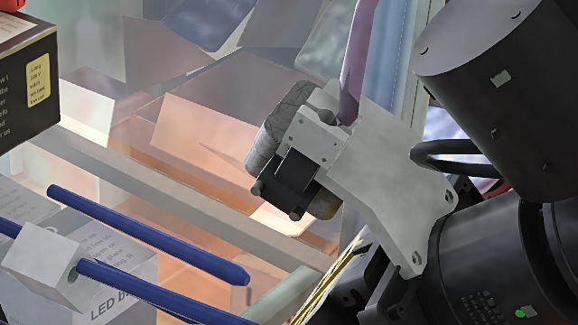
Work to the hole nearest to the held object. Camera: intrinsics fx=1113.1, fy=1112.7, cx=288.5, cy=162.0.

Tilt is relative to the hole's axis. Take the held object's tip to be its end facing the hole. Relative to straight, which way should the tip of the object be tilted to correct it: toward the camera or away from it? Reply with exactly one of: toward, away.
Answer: away
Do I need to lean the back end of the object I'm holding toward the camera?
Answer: Yes.
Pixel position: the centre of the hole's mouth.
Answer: (73, 275)
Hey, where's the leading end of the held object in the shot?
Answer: (80, 265)
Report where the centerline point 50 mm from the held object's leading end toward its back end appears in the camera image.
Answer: (173, 302)
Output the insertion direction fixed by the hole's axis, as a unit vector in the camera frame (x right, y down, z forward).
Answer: [-0.88, -0.31, 0.37]
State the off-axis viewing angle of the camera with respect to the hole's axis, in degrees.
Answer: 60°
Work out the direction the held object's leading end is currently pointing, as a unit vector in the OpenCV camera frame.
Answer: [-0.90, -0.31, 0.30]
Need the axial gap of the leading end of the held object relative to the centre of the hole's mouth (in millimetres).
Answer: 2 mm
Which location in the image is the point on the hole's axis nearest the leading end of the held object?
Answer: (77, 276)
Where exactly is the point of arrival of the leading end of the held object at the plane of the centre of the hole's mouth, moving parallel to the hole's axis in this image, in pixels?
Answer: (76, 264)
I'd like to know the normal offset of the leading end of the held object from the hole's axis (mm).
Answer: 5 mm
